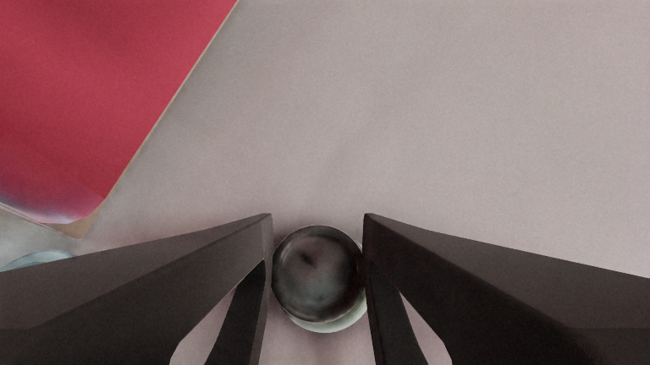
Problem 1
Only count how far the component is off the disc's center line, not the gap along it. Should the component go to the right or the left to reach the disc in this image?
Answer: The right
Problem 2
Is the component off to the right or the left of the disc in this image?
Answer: The left
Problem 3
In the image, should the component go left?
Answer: No
